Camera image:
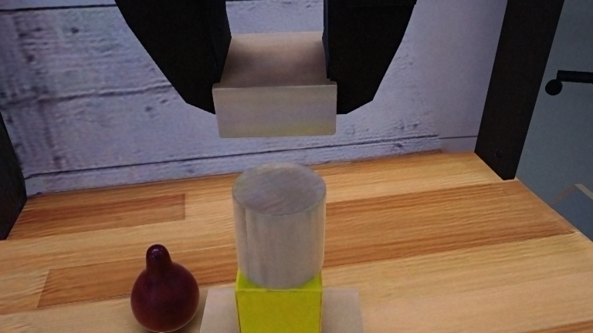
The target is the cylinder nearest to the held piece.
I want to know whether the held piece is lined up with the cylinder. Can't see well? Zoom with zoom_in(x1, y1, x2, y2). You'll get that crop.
zoom_in(140, 20, 390, 270)
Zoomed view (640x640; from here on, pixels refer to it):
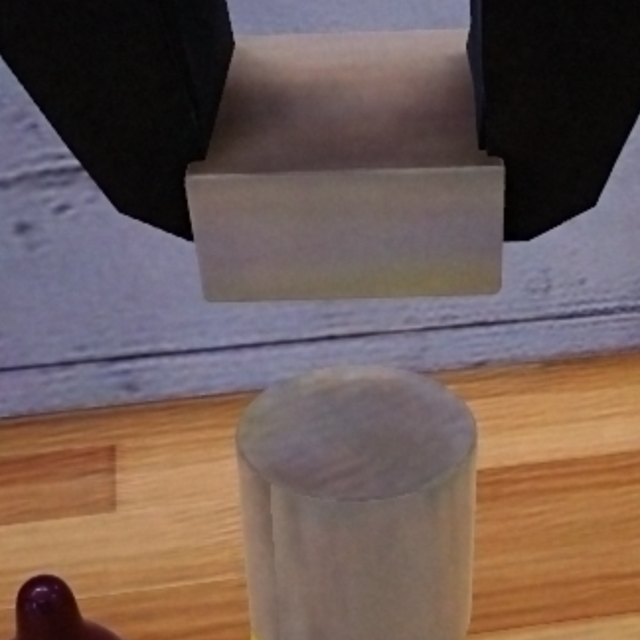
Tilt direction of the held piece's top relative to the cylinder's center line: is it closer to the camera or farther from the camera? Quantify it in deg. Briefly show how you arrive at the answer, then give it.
If it were straight, the held piece would be seen about 66° from end-on
It's seen about 57° from end-on
Its top leans 66 - 57 = 9° closer to the camera, so its leading end points farther from the camera
Answer: Closer, 9°
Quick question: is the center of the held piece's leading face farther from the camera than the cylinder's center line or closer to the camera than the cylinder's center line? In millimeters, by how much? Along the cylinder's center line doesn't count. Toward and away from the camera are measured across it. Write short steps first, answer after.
Leading end at (355, 219), cylinder at (356, 424)
Gap along the axis ≈ 27.9 mm
Pushed straight on, it lands at (360, 434)
Its miss has a component of 9.3 px closer to the camera
Scale that way ≈ 4.66 px/mm
Offset = 9.3 / 4.66 = 2.0 mm
Answer: Closer, 2.0 mm
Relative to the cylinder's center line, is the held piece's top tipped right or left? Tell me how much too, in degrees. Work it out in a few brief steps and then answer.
Leading end at (355, 219)
10 mm back along its center line: (350, 136)
If it were straight, that would be at (354, 130)
The difference has a component of 3.8 px left
At about 9.73 px/mm, that's 3.8 / 9.73 = 0.4 mm
Its top leans asin(0.4 / 10) = 2° that way, so its leading end points right
Answer: Left, 2°
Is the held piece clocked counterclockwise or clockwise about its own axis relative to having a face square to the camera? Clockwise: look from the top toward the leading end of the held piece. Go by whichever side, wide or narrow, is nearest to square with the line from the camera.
Clockwise
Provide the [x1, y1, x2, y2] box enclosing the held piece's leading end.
[203, 146, 501, 305]
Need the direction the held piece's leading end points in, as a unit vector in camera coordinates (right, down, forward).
[0.03, 0.77, 0.64]
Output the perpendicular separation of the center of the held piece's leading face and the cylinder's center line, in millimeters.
2.1 mm
